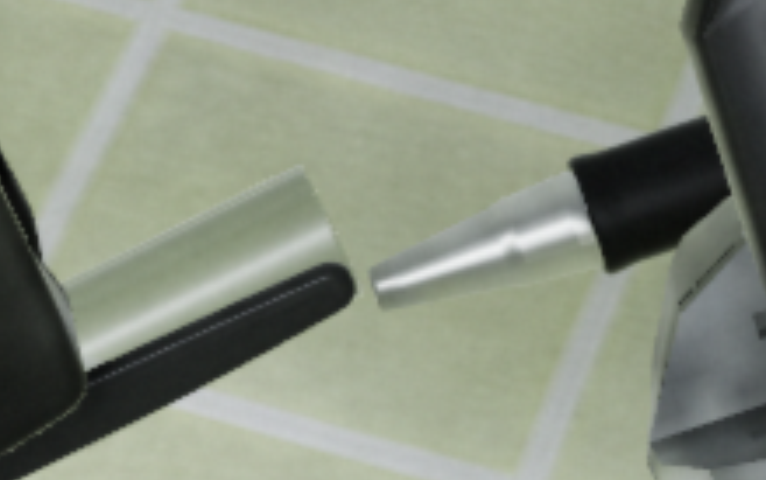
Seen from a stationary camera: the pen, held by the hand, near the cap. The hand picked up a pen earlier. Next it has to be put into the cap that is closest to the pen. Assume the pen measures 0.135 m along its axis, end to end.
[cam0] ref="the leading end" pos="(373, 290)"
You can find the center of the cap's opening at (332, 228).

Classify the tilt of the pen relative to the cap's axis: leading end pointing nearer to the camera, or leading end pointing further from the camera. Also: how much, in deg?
Nearer, 3°
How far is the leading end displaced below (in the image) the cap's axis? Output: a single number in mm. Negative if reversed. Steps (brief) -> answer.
Leading end at (373, 290), cap at (332, 228)
Gap along the axis ≈ 0.5 mm
Pushed straight in, it lands at (366, 294)
Its miss has a component of 73.9 px toward the bottom of the picture
Scale that way ≈ 14.71 px/mm
Offset = 73.9 / 14.71 = 5.0 mm
So: 5.0
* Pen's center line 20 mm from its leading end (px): (650, 196)
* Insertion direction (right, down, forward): [-0.89, 0.44, 0.09]
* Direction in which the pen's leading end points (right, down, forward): [-0.95, 0.32, 0.05]
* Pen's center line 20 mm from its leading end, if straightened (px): (637, 162)
